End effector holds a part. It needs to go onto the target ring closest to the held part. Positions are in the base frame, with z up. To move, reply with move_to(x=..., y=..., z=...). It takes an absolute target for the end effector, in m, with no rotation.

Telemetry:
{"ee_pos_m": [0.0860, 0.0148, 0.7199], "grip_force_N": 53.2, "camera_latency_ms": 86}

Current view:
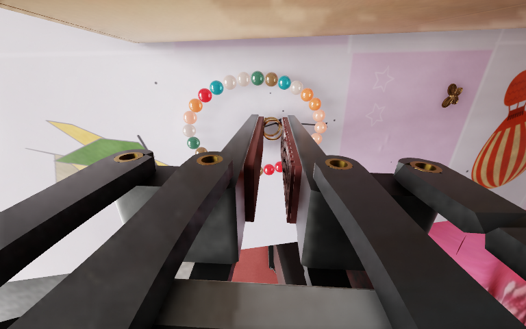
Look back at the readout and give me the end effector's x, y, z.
[0.0860, 0.0148, 0.7199]
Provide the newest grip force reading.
53.2 N
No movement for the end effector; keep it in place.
move_to(x=0.0860, y=0.0148, z=0.7199)
